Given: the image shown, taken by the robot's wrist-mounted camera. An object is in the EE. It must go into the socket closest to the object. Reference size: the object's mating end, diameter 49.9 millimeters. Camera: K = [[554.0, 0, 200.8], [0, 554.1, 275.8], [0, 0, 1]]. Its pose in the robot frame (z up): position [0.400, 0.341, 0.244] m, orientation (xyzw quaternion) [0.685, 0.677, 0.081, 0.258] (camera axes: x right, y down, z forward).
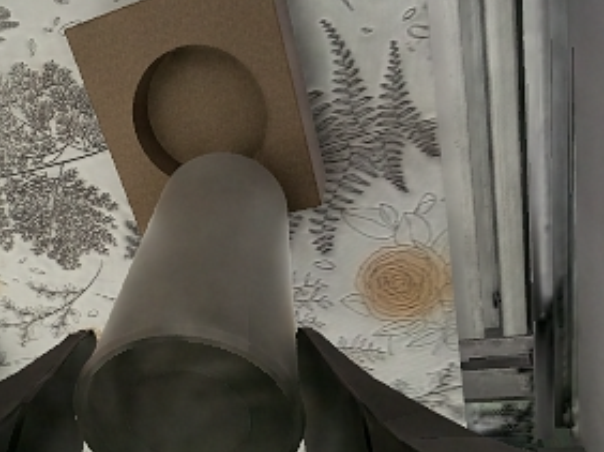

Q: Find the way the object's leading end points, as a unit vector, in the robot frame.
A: [-0.06, -0.13, -0.99]

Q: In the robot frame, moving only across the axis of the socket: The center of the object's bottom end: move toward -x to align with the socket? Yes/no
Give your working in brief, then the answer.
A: Move to the right ≈ -11.9 mm, along [0.07, 1.00, 0.00]
Move toward the bottom of the picture ≈ -34.0 mm, along [1.00, -0.07, 0.00]
x: -11.9 × 0.07 + -34.0 × 1.0 = -34.8 mm
Answer: yes

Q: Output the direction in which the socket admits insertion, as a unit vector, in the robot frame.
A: [0.00, 0.00, -1.00]

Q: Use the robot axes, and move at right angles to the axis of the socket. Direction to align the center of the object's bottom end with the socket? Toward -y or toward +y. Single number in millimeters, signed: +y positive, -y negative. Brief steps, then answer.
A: Move to the right ≈ -11.9 mm, along [0.07, 1.00, 0.00]
Move toward the bottom of the picture ≈ -34.0 mm, along [1.00, -0.07, 0.00]
y: -11.9 × 1.0 + -34.0 × -0.07 = -9.5 mm
Answer: -9.5

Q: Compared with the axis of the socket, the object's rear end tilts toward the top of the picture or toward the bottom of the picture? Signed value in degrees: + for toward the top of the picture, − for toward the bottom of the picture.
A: -3

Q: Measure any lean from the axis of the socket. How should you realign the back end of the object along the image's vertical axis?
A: Tilt it up

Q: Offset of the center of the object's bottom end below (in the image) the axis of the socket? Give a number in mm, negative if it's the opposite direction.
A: 34.0

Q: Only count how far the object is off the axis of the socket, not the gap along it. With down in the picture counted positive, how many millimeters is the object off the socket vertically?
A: 34.0 mm
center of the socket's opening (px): (198, 119)
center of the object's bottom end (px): (223, 212)
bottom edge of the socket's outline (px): (198, 185)
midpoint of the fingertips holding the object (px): (198, 325)
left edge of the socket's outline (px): (132, 115)
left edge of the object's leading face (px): (161, 210)
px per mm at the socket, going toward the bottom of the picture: 2.7
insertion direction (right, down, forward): [0.24, -0.46, 0.85]
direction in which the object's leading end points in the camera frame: [0.10, -0.51, 0.85]
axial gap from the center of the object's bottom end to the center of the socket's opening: 7.3 mm
